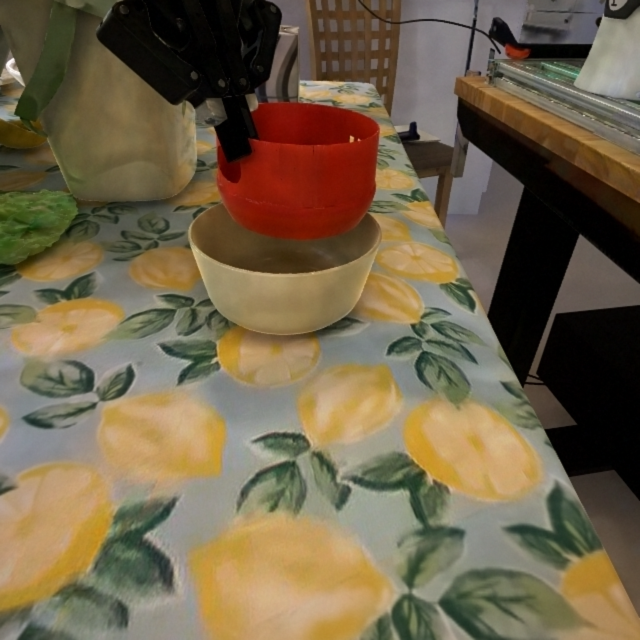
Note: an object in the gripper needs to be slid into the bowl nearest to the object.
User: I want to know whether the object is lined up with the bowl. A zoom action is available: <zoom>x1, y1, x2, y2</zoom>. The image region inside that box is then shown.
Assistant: <zoom>130, 50, 490, 410</zoom>
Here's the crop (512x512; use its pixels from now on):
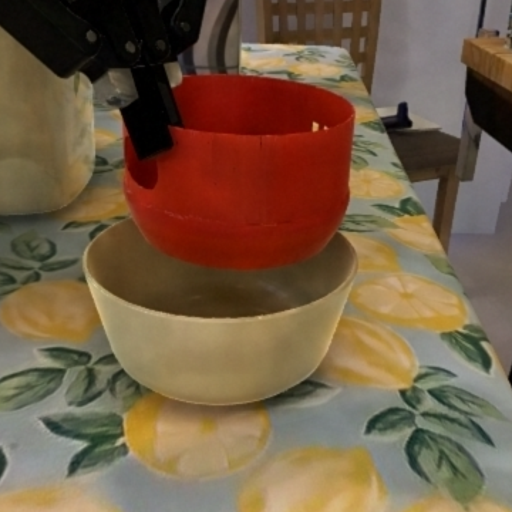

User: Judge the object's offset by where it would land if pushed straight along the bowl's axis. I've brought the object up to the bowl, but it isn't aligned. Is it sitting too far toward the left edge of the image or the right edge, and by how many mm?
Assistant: The right edge, 8.0 mm

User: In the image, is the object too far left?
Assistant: No

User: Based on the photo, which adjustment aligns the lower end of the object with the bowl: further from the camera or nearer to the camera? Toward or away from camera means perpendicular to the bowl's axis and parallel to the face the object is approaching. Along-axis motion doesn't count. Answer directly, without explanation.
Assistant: nearer

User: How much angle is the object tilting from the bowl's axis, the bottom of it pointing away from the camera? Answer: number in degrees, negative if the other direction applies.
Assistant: 0.3

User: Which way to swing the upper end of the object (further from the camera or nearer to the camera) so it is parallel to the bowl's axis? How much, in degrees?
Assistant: 0.3° further

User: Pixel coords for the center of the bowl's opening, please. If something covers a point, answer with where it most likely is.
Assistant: (222, 252)

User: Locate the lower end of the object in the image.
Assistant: (236, 228)

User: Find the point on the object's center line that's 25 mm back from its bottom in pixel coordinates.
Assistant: (237, 185)

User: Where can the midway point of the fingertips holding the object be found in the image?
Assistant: (163, 152)

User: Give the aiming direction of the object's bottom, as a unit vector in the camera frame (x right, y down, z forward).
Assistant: [-0.05, 0.82, 0.57]

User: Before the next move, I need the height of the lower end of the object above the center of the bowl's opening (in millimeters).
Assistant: 2.0

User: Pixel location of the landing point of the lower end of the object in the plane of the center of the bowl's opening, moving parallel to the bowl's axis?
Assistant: (236, 231)

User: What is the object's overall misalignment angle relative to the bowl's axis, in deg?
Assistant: 0.8
